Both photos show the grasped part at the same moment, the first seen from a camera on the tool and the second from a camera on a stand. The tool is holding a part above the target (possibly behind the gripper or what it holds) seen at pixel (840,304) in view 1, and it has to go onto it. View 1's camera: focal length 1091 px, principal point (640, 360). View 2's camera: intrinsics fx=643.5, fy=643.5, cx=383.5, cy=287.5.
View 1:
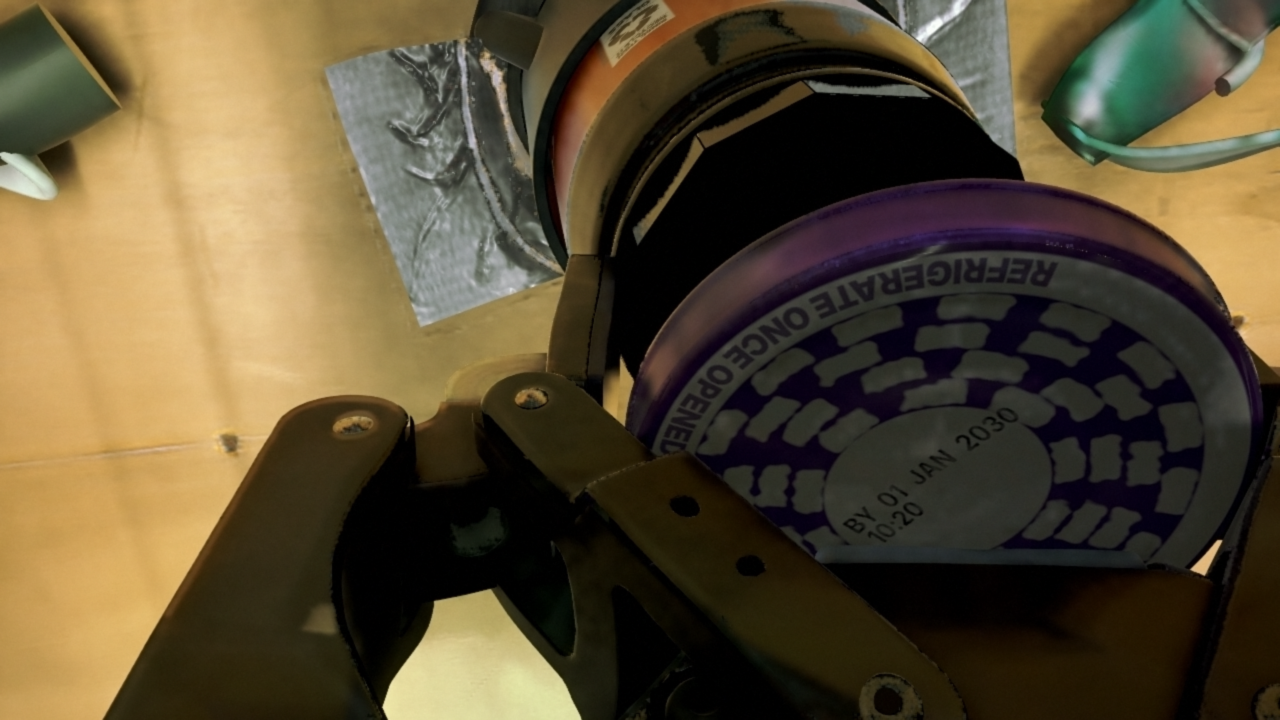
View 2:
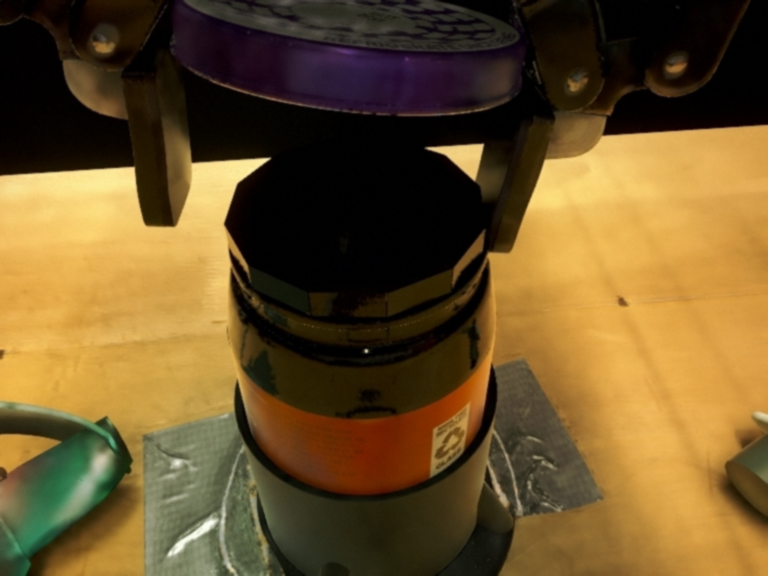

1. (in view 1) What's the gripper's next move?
Swing the part's tail end 8 deg right and 11 deg up in the image, pivoting on its leading end. Move the part 1.6 mm up in the image. Then push it straight on.

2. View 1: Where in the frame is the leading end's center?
(922, 438)

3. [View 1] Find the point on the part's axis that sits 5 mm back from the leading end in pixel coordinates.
(930, 470)

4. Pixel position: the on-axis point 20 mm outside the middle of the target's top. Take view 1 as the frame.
(885, 371)

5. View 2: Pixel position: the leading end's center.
(350, 60)

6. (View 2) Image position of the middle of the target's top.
(356, 203)

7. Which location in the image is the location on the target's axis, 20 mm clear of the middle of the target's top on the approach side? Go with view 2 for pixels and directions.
(352, 126)

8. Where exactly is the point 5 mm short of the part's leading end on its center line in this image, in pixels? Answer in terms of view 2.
(352, 33)

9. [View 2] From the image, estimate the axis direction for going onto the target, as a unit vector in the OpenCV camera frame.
[0.01, 0.72, 0.70]

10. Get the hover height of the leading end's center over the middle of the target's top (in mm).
33.6

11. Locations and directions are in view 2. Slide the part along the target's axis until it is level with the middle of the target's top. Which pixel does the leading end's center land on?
(356, 199)

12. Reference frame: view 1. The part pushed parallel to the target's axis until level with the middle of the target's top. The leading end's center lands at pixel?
(838, 314)

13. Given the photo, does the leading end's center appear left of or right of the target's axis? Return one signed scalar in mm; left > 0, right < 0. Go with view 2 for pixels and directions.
-0.1

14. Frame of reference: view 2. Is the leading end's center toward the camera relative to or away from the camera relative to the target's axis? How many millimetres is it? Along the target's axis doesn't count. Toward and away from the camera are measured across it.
1.6 mm away

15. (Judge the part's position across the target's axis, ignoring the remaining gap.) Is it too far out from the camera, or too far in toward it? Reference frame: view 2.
Too far out from the camera, 1.6 mm.

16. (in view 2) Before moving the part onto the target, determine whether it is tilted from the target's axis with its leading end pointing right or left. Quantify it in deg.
8 deg left

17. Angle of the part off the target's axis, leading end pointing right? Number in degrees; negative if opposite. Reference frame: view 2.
-8
